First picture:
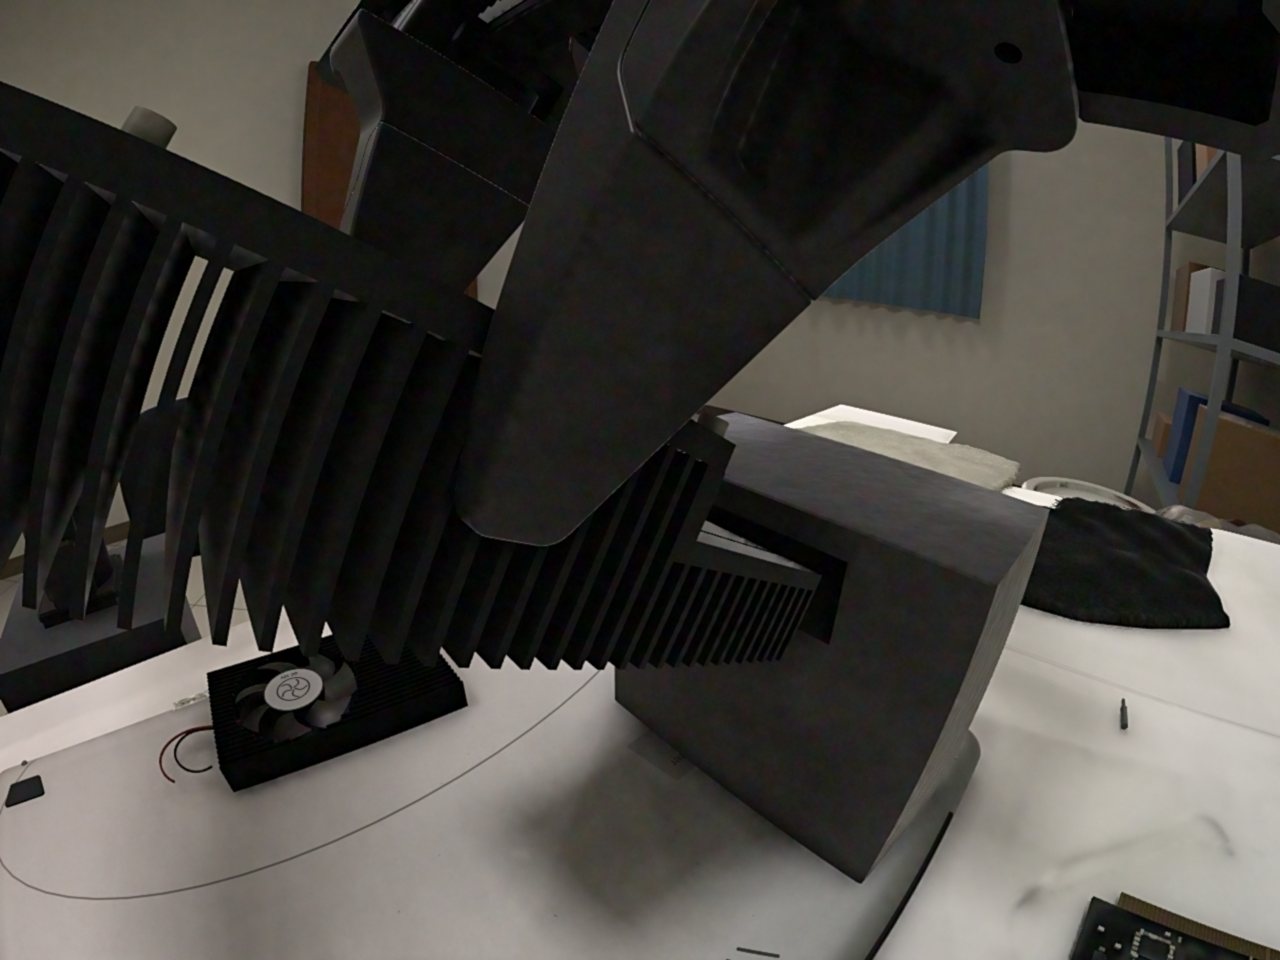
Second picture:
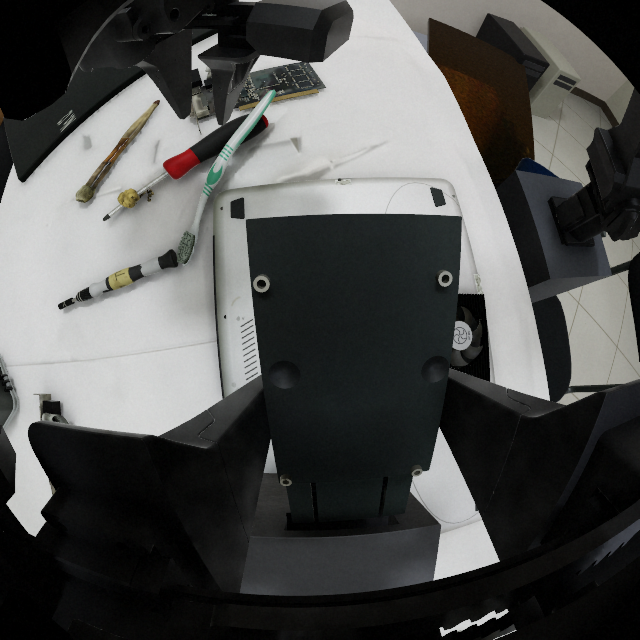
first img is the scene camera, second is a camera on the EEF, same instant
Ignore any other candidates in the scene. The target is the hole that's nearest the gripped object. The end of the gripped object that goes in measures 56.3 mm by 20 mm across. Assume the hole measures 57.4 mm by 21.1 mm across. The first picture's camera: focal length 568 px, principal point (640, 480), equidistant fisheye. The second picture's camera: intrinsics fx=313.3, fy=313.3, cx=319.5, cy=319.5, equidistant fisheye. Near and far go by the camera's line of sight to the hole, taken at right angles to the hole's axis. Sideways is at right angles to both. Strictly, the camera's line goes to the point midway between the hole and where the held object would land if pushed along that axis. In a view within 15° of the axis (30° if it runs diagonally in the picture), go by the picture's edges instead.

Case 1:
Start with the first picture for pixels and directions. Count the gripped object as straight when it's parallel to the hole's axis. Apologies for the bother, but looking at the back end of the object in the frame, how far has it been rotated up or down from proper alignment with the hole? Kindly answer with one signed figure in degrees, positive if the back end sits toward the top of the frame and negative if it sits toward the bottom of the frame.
+19°
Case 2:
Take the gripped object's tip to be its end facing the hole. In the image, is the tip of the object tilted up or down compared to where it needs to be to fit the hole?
down
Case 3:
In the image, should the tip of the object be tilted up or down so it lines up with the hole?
up
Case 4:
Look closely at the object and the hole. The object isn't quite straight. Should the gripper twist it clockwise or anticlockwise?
anticlockwise
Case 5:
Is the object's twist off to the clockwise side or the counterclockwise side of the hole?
clockwise
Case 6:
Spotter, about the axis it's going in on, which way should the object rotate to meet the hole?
Counterclockwise
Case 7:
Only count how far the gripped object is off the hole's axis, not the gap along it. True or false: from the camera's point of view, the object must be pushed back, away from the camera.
False
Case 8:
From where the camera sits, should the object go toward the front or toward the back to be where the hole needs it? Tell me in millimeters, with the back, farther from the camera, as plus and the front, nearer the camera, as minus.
-3.4 mm
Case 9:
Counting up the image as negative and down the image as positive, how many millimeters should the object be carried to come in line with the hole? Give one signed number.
+1.5 mm
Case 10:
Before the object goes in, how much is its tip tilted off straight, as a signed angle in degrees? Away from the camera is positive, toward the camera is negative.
+22°
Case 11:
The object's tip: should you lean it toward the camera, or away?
toward
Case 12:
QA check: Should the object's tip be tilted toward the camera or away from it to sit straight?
The tip should be tilted 22° toward the camera.
